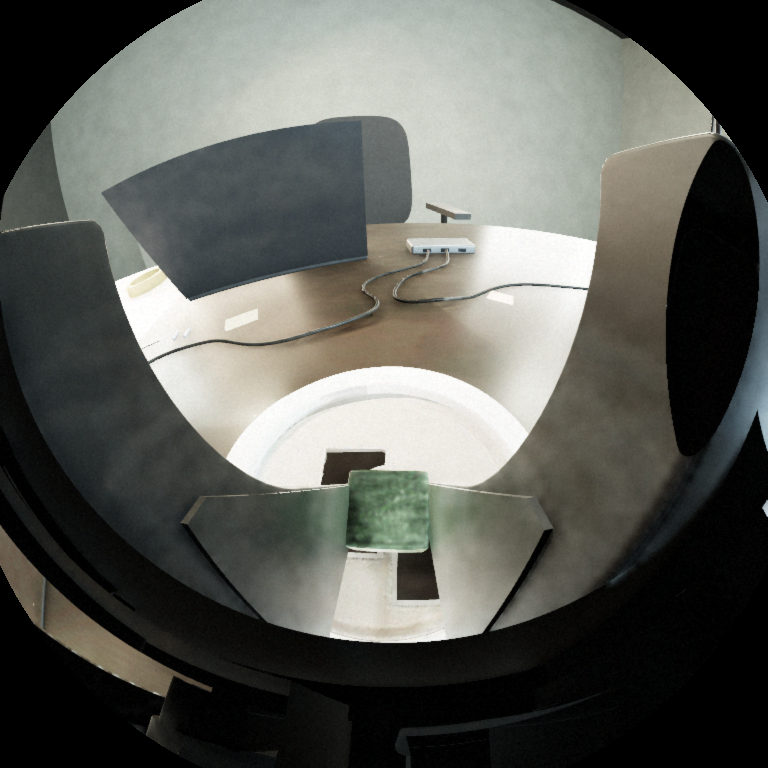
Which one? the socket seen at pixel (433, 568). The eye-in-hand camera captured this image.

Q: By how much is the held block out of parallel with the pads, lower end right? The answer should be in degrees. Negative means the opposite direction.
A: 0

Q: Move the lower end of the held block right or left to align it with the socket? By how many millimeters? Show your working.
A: Lower end at [390, 520], socket at [433, 568]
Gap along the axis ≈ 9.3 mm
Pushed straight in, it lands at [390, 526]
Its miss has a component of 41.1 px left
Scale that way ≈ 2.2 px/mm
Offset = 41.1 / 2.2 = 18.7 mm
Final answer: 18.7 mm right

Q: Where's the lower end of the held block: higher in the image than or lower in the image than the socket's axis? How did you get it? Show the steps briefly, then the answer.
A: Lower end at [390, 520], socket at [433, 568]
Gap along the axis ≈ 9.3 mm
Pushed straight in, it lands at [390, 526]
Its miss has a component of 43.4 px toward the top of the picture
Scale that way ≈ 2.02 px/mm
Offset = 43.4 / 2.02 = 21.5 mm
Final answer: higher

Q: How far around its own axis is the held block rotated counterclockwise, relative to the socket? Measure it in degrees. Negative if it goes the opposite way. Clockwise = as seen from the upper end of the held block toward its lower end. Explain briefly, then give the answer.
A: Across its lower end, its midline runs from [356, 518] to [423, 520]
Matched to the socket, that would run from [356, 520] to [423, 518]
So it's rolled about 3° clockwise
Final answer: -3

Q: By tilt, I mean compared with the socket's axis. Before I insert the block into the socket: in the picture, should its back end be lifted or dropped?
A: Lifted

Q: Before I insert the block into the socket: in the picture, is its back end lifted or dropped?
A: Dropped

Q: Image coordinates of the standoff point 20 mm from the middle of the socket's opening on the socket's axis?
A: [439, 559]

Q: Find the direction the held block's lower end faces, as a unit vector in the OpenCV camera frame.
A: [0.06, 0.57, 0.82]
